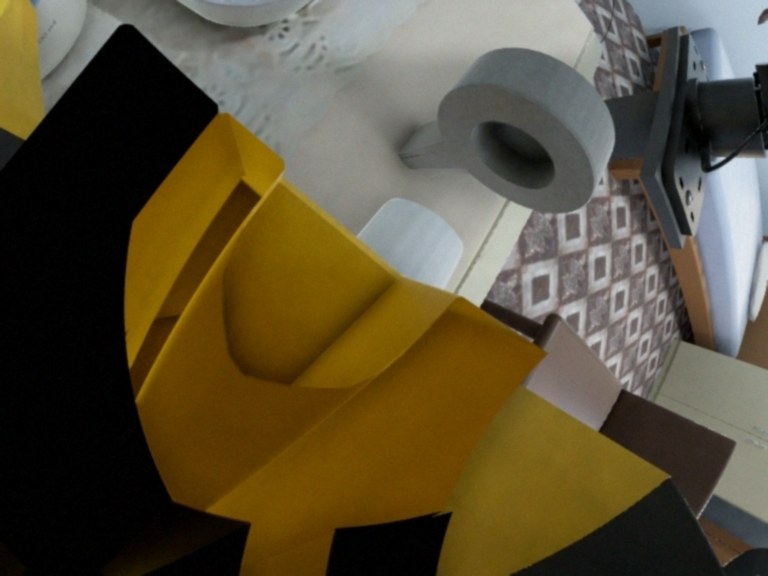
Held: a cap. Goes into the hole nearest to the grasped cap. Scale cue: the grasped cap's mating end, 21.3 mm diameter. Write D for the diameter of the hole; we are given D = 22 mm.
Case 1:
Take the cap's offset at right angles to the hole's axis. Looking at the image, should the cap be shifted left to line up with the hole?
No
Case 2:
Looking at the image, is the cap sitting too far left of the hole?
Yes
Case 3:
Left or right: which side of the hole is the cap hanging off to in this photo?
left
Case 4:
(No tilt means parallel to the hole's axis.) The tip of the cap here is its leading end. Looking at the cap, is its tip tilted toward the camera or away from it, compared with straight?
away
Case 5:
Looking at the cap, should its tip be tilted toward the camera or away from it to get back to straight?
toward
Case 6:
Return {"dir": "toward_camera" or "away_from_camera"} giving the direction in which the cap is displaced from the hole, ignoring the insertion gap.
{"dir": "away_from_camera"}
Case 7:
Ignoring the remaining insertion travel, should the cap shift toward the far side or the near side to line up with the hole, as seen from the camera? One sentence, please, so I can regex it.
It should shift toward the near side.
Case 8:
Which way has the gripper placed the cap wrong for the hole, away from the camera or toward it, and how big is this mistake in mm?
Away from the camera, 3.4 mm.
